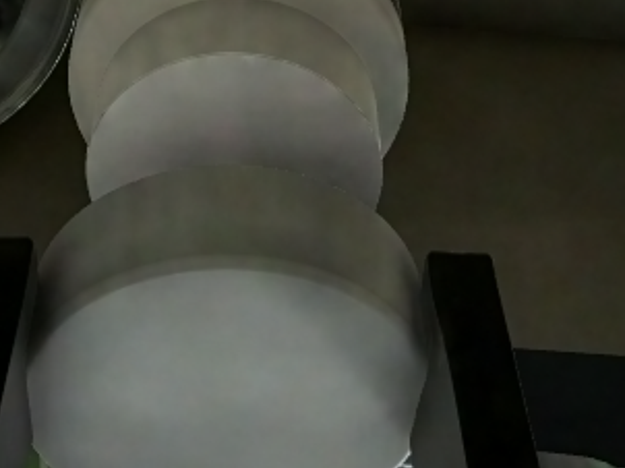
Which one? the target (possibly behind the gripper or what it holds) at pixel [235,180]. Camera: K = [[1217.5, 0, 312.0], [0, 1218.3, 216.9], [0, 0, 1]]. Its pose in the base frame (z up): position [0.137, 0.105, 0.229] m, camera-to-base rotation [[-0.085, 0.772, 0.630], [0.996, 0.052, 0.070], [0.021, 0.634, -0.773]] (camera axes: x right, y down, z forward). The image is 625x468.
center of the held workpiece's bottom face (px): [228, 311]
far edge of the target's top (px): [229, 290]
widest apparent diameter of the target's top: 297 px
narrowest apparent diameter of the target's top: 232 px
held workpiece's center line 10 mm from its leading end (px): [227, 374]
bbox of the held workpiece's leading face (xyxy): [32, 162, 420, 432]
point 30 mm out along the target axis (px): [227, 333]
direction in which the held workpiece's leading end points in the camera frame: [-0.04, -0.67, 0.74]
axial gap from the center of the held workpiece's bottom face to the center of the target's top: 26.0 mm
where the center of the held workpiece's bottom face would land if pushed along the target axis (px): [234, 181]
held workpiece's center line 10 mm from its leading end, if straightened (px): [225, 372]

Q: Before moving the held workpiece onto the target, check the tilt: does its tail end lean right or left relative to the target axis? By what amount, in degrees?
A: 1.2° right

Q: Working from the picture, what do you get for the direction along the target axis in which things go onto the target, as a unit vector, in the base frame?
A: [0.00, 0.00, -1.00]

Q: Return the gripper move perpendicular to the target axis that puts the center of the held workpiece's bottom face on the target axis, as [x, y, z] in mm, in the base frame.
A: [-0.2, 0.0, 0.0]

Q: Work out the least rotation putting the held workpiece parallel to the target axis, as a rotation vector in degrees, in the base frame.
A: [1, -2, 0]

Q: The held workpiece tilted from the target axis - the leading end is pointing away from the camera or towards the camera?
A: towards

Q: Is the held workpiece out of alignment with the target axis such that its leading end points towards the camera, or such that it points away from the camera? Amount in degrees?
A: 2.4° towards
